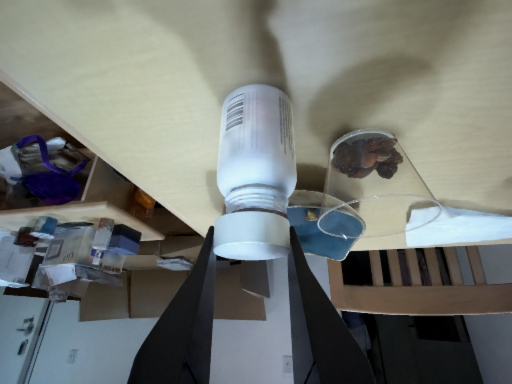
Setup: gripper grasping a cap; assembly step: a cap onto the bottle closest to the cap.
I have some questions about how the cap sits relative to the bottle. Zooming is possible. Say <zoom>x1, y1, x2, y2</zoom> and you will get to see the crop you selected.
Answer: <zoom>170, 140, 320, 290</zoom>
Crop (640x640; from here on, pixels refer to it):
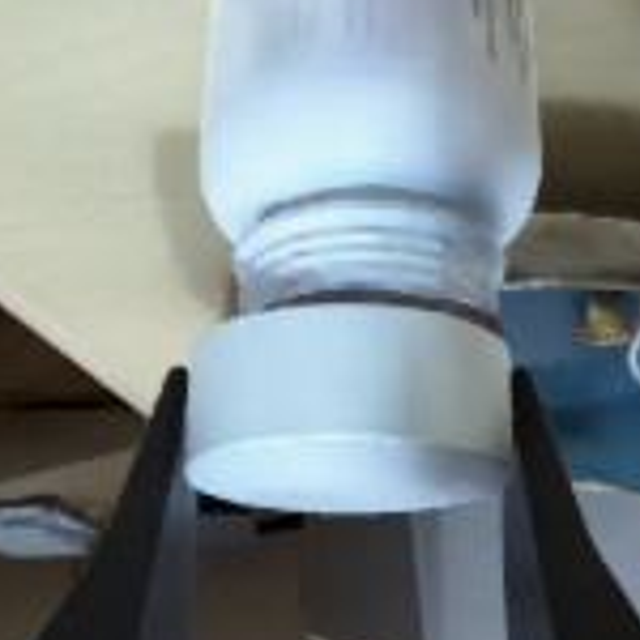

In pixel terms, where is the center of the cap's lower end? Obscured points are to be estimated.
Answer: (349, 359)

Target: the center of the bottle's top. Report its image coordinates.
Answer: (370, 346)

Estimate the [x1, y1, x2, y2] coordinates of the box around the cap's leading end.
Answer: [189, 302, 509, 404]

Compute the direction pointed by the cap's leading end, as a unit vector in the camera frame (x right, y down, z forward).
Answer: [0.00, -0.91, 0.42]

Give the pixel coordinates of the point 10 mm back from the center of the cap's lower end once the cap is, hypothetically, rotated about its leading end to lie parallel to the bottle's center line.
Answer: (348, 429)

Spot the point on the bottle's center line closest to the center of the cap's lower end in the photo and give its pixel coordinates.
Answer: (370, 355)

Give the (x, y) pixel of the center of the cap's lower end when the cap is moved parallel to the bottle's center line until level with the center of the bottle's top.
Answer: (349, 350)

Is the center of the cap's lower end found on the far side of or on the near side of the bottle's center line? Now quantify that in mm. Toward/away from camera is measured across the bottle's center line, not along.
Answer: 1.7 mm to the far side
